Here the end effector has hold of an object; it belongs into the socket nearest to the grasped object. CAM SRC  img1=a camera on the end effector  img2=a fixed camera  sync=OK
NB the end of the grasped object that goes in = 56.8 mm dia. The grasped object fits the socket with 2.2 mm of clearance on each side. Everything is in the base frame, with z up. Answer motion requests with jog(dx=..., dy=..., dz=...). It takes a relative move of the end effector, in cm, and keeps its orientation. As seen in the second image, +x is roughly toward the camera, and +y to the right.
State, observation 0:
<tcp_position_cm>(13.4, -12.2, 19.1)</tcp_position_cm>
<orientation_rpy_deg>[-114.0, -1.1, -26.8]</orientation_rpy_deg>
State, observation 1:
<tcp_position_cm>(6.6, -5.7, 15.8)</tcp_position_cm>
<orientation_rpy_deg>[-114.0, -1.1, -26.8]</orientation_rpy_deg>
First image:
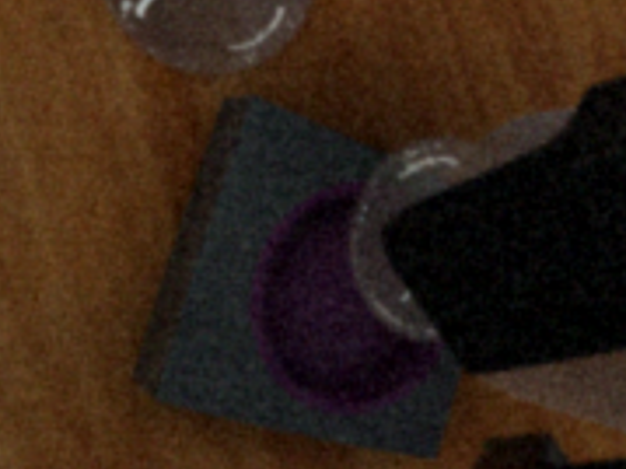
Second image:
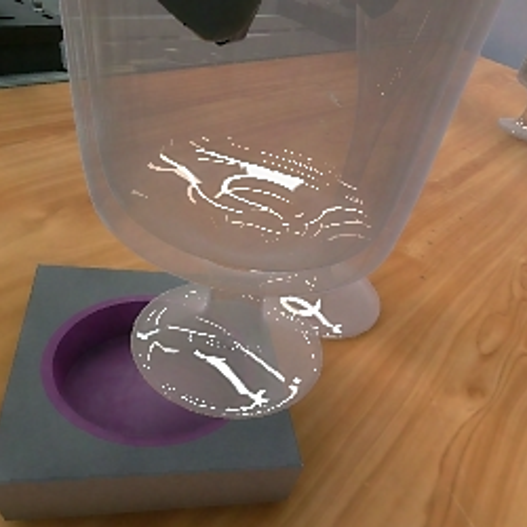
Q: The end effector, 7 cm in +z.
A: jog(dx=0.0, dy=0.0, dz=7.0)
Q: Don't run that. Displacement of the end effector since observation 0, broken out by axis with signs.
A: (-6.8, 6.5, -3.3)
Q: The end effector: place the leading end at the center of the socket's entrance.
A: jog(dx=-0.6, dy=-2.3, dz=-1.5)
